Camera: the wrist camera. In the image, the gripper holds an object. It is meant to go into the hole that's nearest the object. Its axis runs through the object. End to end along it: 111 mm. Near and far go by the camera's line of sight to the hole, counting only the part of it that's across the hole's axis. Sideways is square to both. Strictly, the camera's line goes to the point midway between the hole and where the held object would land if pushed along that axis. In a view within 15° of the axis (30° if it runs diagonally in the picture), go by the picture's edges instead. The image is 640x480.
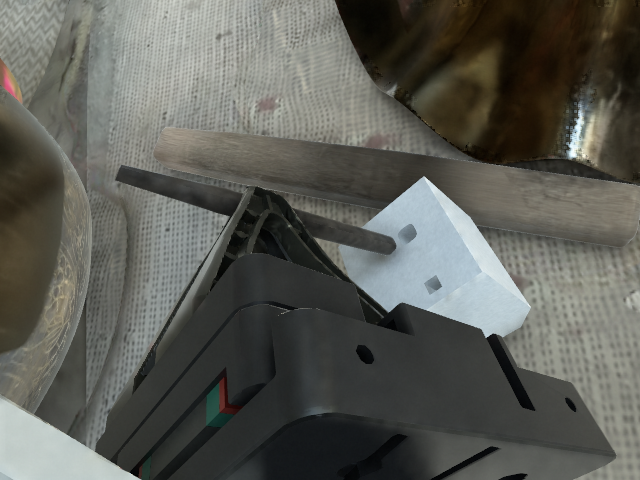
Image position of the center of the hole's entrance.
x=407, y=234

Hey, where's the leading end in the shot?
x=390, y=246

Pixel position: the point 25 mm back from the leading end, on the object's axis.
x=348, y=235

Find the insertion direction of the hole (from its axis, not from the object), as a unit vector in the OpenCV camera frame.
[0.68, 0.39, 0.63]

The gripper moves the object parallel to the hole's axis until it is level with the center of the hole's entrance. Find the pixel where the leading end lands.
x=395, y=249

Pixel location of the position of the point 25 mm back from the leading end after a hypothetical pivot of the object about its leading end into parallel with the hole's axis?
x=353, y=222

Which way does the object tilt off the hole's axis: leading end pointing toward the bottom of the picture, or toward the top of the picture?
Up

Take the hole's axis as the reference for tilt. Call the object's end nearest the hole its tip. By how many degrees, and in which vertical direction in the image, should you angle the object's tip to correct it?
12° down

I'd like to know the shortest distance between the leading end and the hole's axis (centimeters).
0.83

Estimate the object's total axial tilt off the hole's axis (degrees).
12
